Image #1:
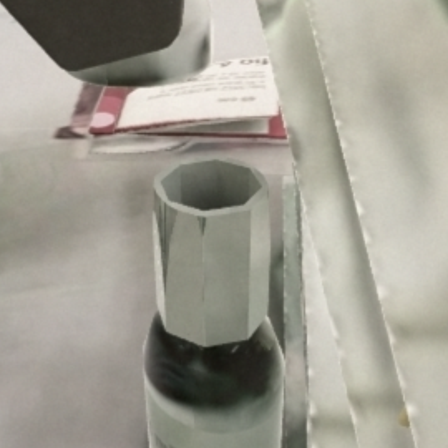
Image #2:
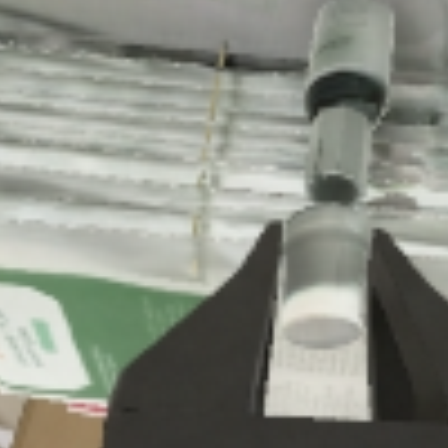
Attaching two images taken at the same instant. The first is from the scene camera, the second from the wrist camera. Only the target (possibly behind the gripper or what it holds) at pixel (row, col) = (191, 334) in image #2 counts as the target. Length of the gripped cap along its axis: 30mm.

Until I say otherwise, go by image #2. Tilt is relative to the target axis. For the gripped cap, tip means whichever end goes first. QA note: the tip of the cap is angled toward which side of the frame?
Left

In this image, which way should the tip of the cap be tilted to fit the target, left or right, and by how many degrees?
Right, 2 degrees

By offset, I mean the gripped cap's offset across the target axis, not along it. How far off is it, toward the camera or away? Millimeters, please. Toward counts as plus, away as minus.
+9.6 mm

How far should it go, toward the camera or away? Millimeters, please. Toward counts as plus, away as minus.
-9.6 mm

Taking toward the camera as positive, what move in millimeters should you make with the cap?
-9.6 mm
